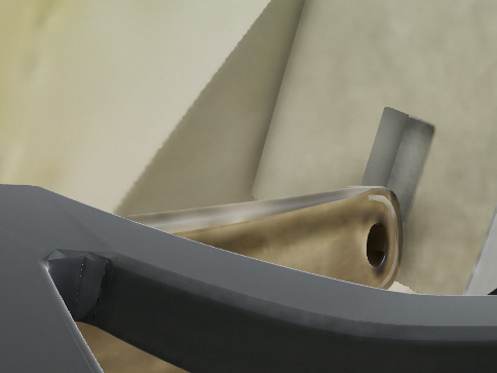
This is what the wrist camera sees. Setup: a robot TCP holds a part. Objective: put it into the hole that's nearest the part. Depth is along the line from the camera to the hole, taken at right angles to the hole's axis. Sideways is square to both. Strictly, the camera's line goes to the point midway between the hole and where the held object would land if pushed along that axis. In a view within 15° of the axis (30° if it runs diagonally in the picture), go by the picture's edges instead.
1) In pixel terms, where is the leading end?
[387, 234]
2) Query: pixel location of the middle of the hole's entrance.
[391, 173]
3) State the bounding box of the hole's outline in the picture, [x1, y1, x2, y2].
[350, 105, 436, 241]
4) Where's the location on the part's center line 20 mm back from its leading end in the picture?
[339, 247]
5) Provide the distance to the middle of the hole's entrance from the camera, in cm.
13.2 cm
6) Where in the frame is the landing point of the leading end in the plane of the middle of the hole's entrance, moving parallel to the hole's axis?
[401, 229]
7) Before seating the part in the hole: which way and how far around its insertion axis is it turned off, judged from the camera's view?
counterclockwise 21°
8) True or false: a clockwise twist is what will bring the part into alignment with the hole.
True
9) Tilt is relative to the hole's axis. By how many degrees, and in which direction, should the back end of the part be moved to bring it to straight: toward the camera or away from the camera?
6°, away from the camera
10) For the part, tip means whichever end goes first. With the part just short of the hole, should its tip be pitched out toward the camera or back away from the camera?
Out toward the camera
